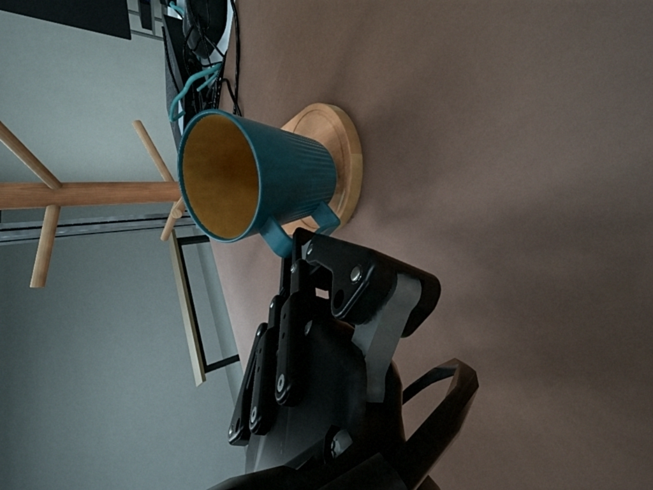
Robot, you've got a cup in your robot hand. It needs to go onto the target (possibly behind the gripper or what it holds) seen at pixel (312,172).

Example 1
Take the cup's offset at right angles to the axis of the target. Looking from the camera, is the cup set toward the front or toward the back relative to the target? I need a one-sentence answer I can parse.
It is set toward the front.
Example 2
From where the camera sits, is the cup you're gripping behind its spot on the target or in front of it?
In front
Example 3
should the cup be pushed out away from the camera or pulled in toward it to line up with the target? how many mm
pushed out away from the camera, 30.6 mm
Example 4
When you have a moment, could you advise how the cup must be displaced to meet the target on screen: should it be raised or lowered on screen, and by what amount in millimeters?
Raised, 5.6 mm
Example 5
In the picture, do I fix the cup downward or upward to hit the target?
Fix it upward in the picture.
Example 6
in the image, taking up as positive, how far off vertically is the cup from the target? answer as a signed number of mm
-5.6 mm
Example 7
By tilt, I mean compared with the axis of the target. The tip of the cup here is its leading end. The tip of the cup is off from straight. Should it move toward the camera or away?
toward
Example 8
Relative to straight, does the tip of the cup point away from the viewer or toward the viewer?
away
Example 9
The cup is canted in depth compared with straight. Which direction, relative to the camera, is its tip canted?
Away from the camera
